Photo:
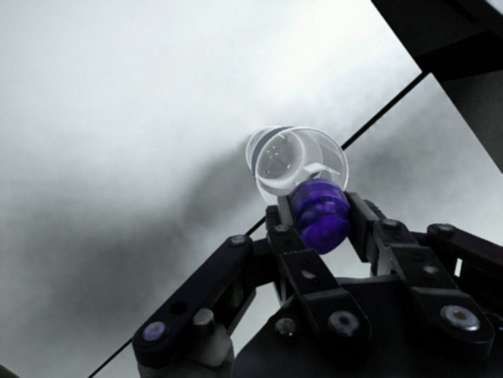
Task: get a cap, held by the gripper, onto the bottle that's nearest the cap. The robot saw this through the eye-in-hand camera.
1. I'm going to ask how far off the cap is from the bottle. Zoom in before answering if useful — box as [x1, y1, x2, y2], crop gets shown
[230, 150, 370, 290]
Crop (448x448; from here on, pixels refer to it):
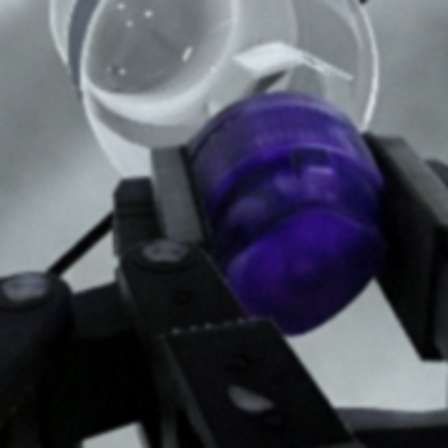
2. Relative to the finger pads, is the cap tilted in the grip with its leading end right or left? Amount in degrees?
0 degrees
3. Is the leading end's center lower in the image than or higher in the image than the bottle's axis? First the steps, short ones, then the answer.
Leading end at (273, 171), bottle at (298, 124)
Gap along the axis ≈ 15.0 mm
Pushed straight on, it lands at (250, 151)
Its miss has a component of 25.4 px down in the image
Scale that way ≈ 5.13 px/mm
Offset = 25.4 / 5.13 = 5.0 mm
Answer: Lower
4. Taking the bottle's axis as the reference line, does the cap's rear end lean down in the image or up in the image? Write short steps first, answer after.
Leading end at (273, 171)
20 mm back along its center line: (296, 240)
If it were straight, that would be at (310, 206)
The difference has a component of 36.2 px down in the image
At about 6.16 px/mm, that's 36.2 / 6.16 = 5.9 mm
Its rear end leans asin(5.9 / 20) = 17° that way, so its leading end points up in the image
Answer: Down
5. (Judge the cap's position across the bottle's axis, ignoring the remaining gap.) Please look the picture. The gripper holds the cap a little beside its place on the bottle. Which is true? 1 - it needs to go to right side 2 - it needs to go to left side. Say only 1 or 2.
1
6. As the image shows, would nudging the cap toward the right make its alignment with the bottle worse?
No
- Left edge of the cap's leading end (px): (180, 169)
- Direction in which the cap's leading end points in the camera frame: [0.01, -0.49, 0.87]
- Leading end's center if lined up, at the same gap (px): (324, 143)
